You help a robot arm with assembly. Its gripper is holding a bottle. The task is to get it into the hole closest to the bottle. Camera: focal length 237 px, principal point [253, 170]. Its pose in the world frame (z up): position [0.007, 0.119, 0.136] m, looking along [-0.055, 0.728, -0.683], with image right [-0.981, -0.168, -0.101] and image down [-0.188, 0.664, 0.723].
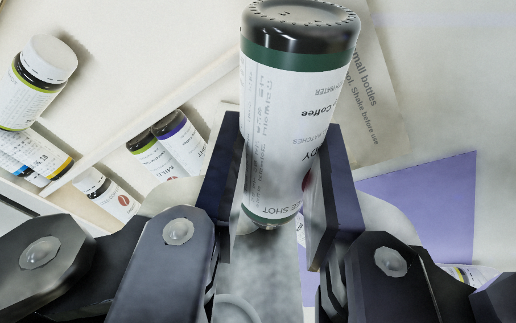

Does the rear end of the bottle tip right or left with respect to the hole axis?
left
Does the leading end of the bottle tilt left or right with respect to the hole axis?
right
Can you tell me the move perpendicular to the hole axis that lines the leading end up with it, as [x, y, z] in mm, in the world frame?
[12.3, 0.0, -1.2]
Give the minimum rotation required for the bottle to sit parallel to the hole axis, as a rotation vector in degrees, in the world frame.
[0, 0, -7]
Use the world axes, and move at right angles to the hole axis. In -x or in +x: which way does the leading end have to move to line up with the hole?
+x
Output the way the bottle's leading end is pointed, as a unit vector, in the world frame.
[-0.12, 0.99, 0.00]
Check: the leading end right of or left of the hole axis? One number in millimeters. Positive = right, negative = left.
12.3
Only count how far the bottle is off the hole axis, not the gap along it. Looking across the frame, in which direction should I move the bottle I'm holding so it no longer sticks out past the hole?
To the left.
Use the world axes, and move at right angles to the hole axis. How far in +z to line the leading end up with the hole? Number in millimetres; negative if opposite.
-1.2
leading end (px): [268, 211]
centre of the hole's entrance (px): [237, 208]
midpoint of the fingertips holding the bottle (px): [278, 140]
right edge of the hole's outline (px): [265, 217]
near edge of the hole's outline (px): [228, 233]
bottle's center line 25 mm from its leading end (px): [275, 169]
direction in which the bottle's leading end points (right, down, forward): [-0.05, 0.68, 0.73]
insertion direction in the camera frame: [-0.17, 0.66, 0.73]
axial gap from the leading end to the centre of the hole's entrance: 3.1 mm
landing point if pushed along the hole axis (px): [266, 215]
